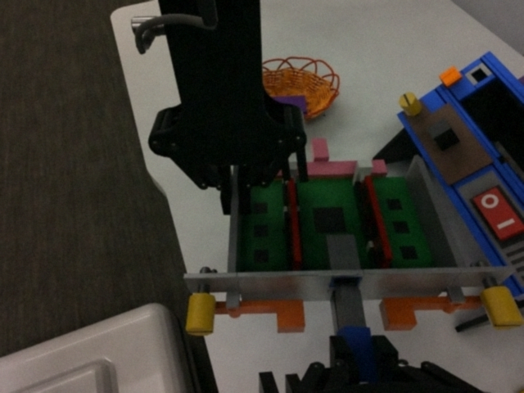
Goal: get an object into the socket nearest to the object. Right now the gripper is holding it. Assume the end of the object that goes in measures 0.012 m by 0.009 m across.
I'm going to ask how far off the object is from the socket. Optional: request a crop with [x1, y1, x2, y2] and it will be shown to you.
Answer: [290, 260, 400, 370]
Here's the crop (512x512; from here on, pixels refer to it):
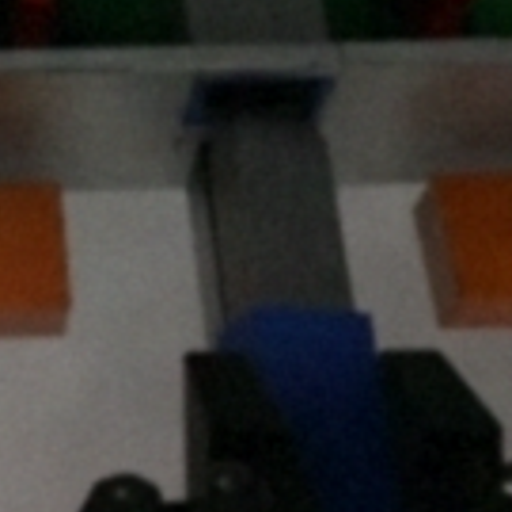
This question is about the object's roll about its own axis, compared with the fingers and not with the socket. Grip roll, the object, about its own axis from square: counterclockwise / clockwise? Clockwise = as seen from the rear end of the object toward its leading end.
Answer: clockwise
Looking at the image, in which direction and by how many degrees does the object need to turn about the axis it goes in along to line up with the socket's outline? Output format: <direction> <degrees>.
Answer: counterclockwise 14
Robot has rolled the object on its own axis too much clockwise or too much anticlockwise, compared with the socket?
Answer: clockwise
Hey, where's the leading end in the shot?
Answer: (263, 128)
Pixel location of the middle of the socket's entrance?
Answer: (258, 101)
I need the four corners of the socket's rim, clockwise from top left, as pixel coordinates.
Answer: (211, 84), (319, 82), (304, 118), (200, 120)
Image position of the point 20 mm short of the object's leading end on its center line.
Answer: (288, 295)
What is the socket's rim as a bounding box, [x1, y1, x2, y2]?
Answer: [200, 82, 319, 120]
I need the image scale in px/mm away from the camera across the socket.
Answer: 3.4
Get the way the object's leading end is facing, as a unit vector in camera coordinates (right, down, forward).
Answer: [0.00, -0.81, 0.59]
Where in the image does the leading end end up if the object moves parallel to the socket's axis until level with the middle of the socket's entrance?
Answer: (259, 103)
